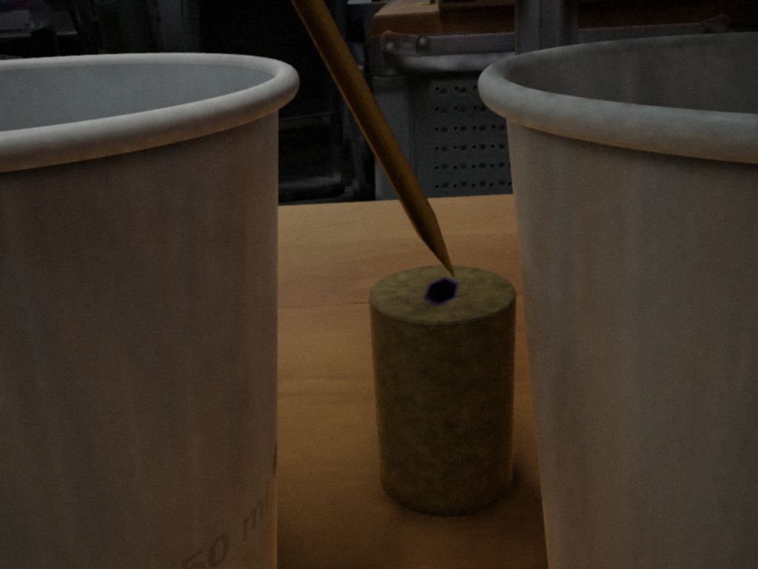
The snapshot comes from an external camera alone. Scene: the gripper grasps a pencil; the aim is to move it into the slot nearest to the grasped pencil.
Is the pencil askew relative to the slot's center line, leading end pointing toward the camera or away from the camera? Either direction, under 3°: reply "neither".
away
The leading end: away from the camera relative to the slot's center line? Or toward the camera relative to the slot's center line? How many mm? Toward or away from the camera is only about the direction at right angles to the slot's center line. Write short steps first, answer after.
Leading end at (454, 276), slot at (441, 290)
Gap along the axis ≈ 3.5 mm
Pushed straight in, it lands at (454, 289)
Its miss has a component of 0.8 px away from the camera
Scale that way ≈ 1.63 px/mm
Offset = 0.8 / 1.63 = 0.5 mm
So: away, 0.5 mm
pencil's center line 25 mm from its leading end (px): (408, 190)
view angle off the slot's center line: 67°
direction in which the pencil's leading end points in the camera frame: [0.45, 0.76, 0.47]
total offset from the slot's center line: 3.1 mm
